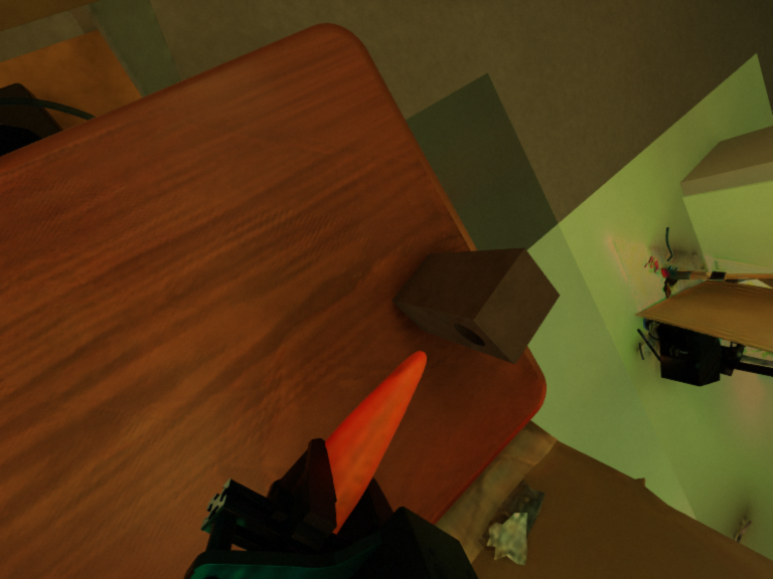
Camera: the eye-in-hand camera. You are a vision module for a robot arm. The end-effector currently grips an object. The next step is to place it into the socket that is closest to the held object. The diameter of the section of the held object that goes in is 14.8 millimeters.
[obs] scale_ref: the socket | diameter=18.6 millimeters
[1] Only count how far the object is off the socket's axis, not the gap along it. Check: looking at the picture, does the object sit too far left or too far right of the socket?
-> Too far left
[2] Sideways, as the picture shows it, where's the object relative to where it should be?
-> Too far left
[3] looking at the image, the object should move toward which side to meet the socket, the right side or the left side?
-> the right side
